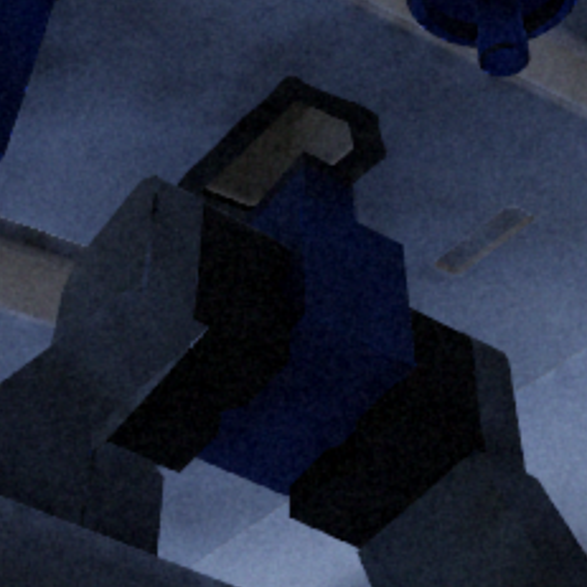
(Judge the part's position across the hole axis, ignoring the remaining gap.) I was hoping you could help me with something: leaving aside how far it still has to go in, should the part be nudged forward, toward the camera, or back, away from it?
forward
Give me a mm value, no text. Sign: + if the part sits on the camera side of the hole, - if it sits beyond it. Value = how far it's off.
-3.5
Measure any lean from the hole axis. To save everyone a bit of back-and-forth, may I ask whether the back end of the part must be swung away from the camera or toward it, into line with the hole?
Away
